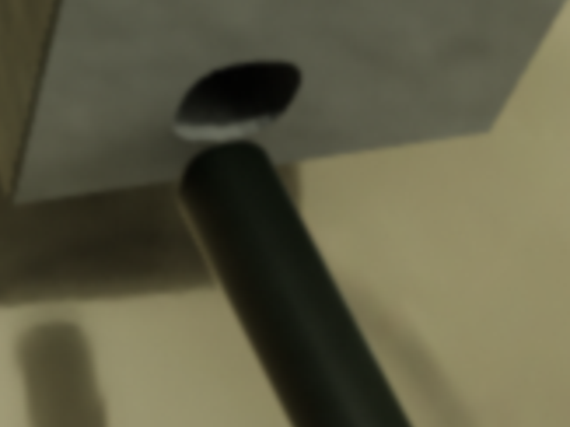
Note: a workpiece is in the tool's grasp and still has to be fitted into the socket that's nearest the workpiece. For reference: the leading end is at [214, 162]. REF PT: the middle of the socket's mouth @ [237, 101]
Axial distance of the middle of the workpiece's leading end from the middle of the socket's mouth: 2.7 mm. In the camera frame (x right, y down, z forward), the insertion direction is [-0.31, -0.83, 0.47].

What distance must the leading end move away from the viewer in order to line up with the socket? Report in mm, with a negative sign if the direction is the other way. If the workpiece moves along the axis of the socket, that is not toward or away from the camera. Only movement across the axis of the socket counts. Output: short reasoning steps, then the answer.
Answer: Leading end at [214, 162], socket at [237, 101]
Gap along the axis ≈ 2.7 mm
Pushed straight in, it lands at [204, 135]
Its miss has a component of 19.9 px away from the viewer
Scale that way ≈ 6.31 px/mm
Offset = 19.9 / 6.31 = 3.2 mm
=> -3.2
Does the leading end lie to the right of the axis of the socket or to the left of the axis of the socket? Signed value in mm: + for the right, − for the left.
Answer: -3.5
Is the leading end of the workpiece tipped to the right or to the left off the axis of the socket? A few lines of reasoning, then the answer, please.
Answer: Leading end at [214, 162]
20 mm back along its center line: [320, 367]
If it were straight, that would be at [296, 376]
The difference has a component of 25.9 px to the right
At about 13.11 px/mm, that's 25.9 / 13.11 = 2.0 mm
Its rear end leans asin(2.0 / 20) = 6° that way, so its leading end points to the left
=> left
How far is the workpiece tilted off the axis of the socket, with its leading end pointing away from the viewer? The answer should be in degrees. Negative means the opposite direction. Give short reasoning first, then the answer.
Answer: If it were straight, the workpiece would be seen about 60° from end-on
It's seen about 62° from end-on
Its rear end leans 62 - 60 = 2° away from the viewer, so its leading end points toward the viewer
=> -2
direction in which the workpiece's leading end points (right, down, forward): [-0.40, -0.80, 0.45]
